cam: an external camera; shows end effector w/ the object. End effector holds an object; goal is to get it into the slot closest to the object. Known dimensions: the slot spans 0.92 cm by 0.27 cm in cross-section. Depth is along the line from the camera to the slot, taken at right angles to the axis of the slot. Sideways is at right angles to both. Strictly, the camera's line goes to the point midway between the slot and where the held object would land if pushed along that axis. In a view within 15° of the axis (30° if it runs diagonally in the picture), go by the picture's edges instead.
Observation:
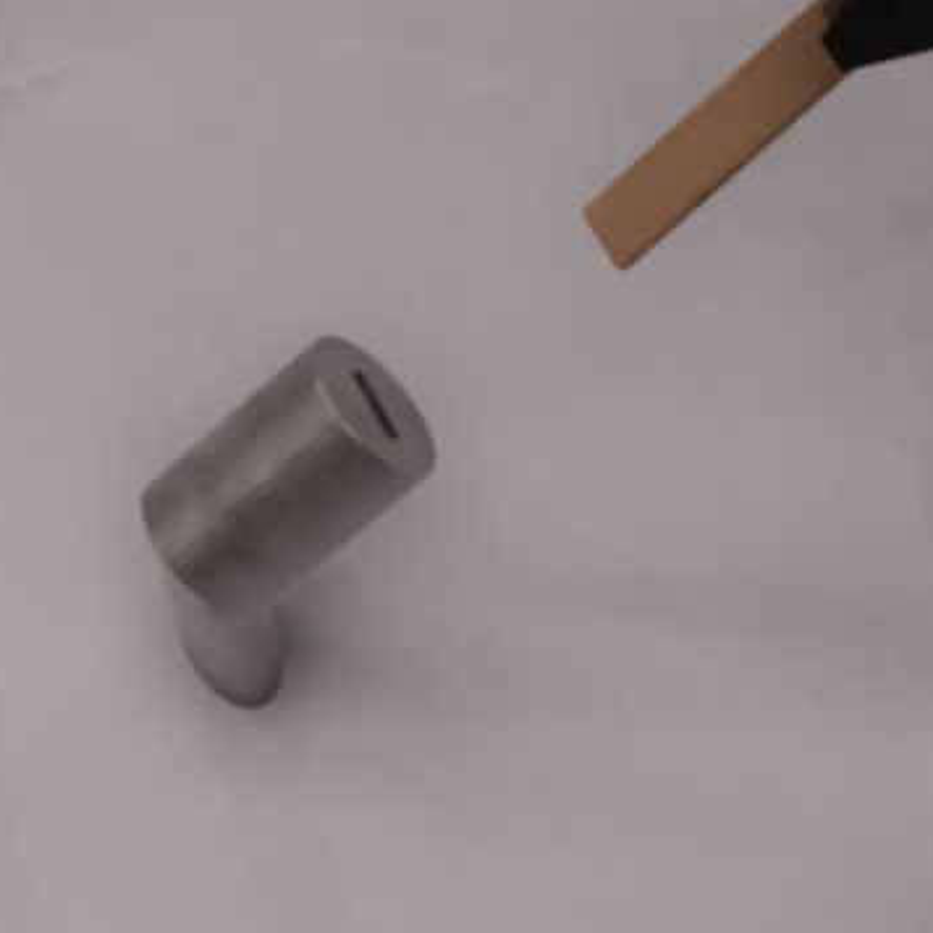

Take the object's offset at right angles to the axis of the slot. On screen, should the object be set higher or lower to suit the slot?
higher
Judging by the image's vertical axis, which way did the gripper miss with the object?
Down
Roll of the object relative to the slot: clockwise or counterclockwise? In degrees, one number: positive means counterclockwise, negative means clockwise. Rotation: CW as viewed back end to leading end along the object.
2
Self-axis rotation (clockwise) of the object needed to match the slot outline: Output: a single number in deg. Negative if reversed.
2
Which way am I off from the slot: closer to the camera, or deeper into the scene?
Deeper into the scene.
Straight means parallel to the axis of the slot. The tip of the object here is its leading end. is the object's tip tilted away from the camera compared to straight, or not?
yes
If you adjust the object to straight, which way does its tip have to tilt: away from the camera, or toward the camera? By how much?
Toward the camera, 3 degrees
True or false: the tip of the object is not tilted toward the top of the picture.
True
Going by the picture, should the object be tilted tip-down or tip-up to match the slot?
tip-up
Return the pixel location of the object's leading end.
[601, 242]
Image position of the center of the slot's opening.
[375, 405]
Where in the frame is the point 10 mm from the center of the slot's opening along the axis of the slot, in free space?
[442, 348]
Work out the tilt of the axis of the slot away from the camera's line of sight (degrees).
68 degrees
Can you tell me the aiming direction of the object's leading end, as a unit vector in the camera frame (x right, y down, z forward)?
[-0.65, 0.58, 0.48]
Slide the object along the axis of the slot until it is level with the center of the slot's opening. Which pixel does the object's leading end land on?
[400, 411]
